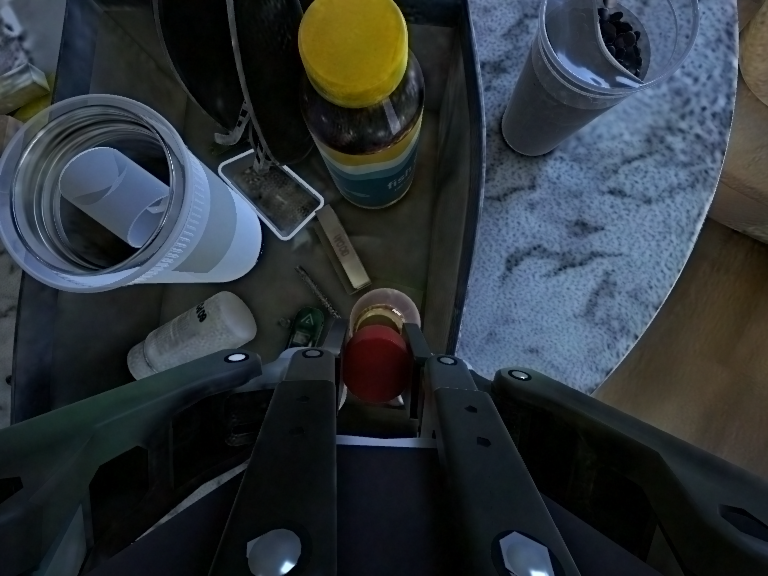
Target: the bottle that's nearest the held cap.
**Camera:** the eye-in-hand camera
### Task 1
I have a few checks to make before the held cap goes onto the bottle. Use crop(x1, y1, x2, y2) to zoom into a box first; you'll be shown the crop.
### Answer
crop(320, 280, 450, 410)
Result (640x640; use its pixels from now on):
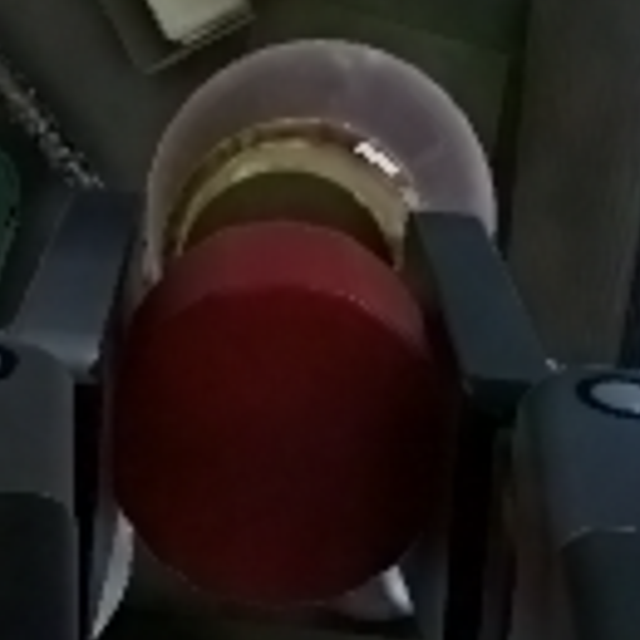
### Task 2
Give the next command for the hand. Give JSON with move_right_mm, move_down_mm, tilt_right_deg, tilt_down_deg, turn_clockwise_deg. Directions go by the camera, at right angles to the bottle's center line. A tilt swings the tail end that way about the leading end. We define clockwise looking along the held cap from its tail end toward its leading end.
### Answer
{"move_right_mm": 0.1, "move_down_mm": -5.9, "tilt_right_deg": -4, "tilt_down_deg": -14, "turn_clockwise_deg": 0}
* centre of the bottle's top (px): (285, 277)
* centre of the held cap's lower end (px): (278, 364)
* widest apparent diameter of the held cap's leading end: 300 px
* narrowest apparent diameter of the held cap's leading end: 283 px
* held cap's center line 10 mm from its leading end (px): (279, 421)
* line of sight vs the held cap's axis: 23°
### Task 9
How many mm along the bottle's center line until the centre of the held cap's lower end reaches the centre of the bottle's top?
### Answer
Hard to tell when looking along the axis: about 0 to 11 mm. A side view would help.
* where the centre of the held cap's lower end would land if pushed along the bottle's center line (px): (284, 349)
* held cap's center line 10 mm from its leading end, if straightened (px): (269, 387)
